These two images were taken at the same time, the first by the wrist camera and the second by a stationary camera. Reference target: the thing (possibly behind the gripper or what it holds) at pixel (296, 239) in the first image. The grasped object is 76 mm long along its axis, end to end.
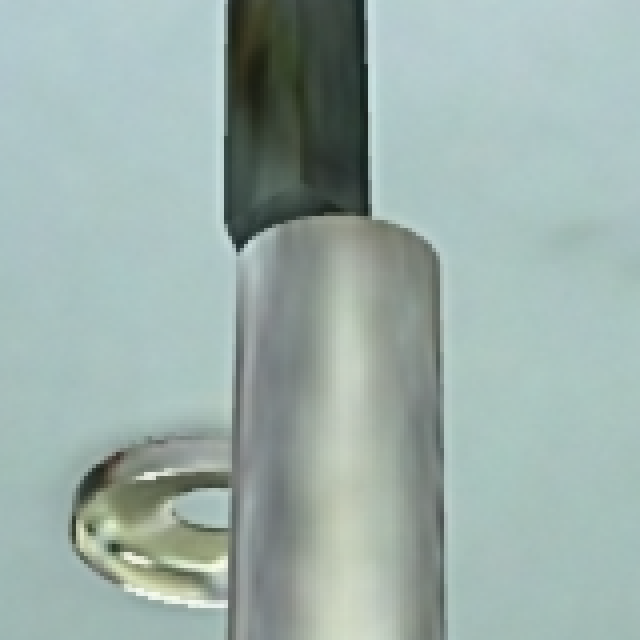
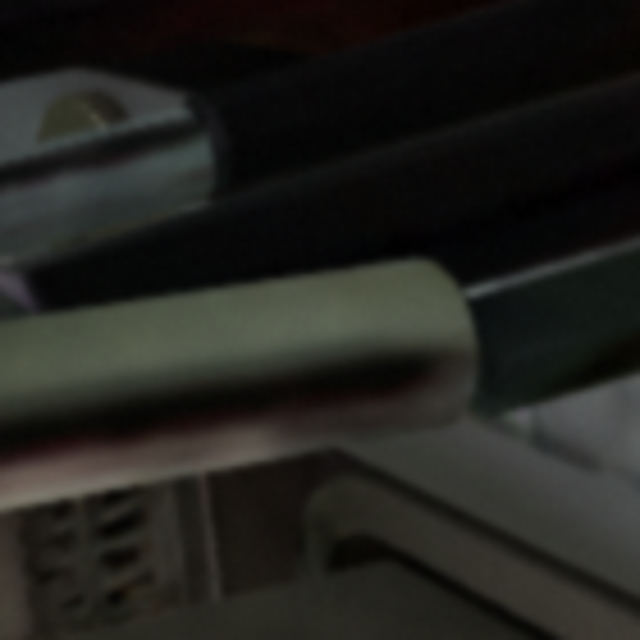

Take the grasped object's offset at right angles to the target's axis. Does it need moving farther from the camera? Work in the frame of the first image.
No.
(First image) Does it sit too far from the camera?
Yes.
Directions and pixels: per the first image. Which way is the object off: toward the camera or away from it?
Away from the camera, 1.6 mm.
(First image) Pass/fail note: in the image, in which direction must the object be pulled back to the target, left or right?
Left
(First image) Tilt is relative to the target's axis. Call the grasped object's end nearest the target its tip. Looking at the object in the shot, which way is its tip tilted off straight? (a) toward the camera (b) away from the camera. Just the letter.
a
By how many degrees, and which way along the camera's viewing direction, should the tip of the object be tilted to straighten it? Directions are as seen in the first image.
6° away from the camera
